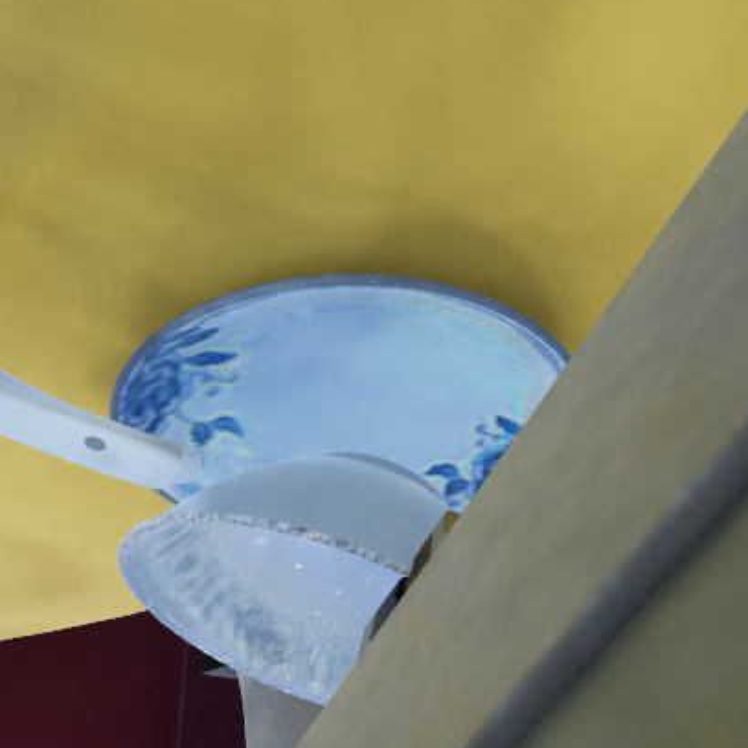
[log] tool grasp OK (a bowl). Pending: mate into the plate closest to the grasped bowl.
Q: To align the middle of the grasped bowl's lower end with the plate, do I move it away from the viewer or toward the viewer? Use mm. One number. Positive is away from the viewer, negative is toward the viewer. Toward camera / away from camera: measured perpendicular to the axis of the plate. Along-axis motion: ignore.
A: 20.5

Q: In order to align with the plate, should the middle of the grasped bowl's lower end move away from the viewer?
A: Yes

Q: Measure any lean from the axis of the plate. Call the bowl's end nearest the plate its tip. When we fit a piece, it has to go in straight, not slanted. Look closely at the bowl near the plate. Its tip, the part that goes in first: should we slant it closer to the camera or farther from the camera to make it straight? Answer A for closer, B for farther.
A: A

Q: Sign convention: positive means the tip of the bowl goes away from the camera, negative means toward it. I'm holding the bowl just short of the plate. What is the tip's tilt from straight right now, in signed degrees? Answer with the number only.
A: 8

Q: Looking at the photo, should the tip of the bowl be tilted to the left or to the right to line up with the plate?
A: To the left.

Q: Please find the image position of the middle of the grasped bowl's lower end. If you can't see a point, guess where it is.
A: (373, 505)

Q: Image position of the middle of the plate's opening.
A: (357, 455)

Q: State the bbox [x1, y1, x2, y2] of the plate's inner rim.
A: [117, 287, 580, 543]

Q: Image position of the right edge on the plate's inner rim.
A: (572, 449)

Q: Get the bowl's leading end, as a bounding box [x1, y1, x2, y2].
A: [298, 451, 451, 550]

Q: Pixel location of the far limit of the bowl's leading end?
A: (371, 546)

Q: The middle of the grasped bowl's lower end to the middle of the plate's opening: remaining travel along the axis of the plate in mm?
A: 31.2 mm

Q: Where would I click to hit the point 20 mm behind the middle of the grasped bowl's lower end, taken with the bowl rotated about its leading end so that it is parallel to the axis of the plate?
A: (376, 565)

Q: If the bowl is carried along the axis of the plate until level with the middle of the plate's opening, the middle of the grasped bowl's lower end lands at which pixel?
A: (370, 423)

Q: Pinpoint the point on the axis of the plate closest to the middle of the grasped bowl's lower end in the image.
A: (359, 533)
